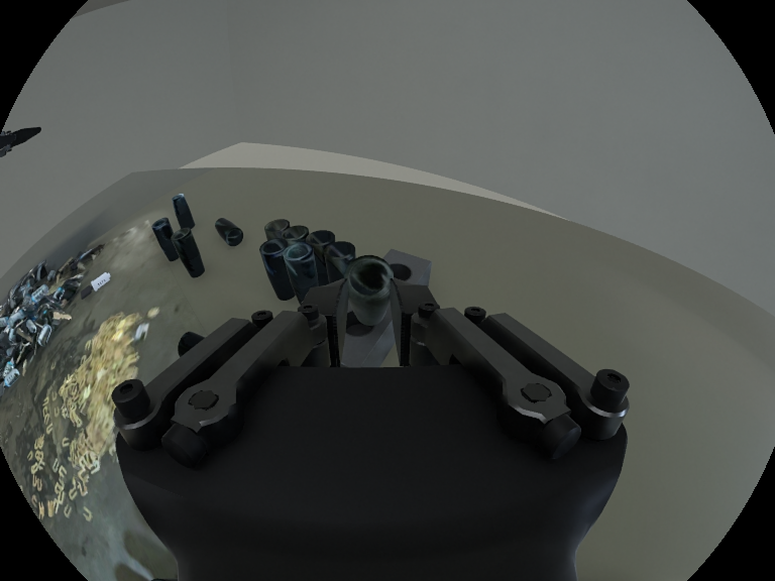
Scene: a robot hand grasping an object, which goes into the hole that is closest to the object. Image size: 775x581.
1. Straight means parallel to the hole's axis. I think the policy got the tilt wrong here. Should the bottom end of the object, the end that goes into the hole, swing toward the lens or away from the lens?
toward

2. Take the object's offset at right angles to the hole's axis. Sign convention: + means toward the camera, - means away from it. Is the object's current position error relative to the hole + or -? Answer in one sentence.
The error is -.

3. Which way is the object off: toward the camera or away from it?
Away from the camera, 2.3 mm.

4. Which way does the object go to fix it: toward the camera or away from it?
Toward the camera, 2.3 mm.

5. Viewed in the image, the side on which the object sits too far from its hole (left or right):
Right

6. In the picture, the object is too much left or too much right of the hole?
Too much right

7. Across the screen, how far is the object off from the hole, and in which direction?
8.4 mm to the right
